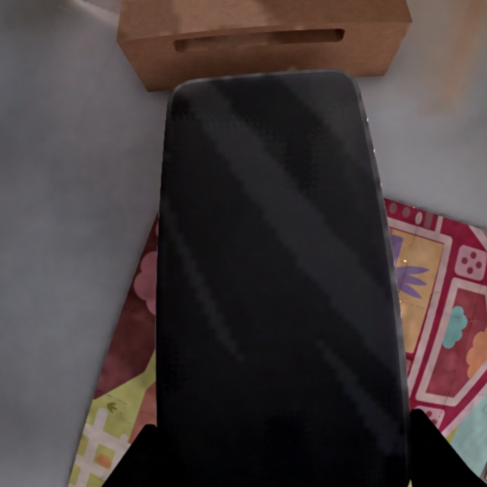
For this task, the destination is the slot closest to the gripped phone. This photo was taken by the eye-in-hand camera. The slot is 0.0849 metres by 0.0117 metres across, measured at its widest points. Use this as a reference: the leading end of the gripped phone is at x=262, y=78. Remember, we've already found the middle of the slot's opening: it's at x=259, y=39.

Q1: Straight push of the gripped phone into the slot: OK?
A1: Not yet. Swing the gripped phone's tail end 11 degrees to the far side, pivoting on its leading end. Shift the gripped phone 6 mm to the far side. Then push it straight in.
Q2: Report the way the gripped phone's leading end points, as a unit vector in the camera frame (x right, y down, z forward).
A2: [-0.04, -0.89, 0.46]
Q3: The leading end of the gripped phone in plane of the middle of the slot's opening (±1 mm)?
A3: No
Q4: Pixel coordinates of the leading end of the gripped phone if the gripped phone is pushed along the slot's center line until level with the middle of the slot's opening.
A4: x=258, y=31
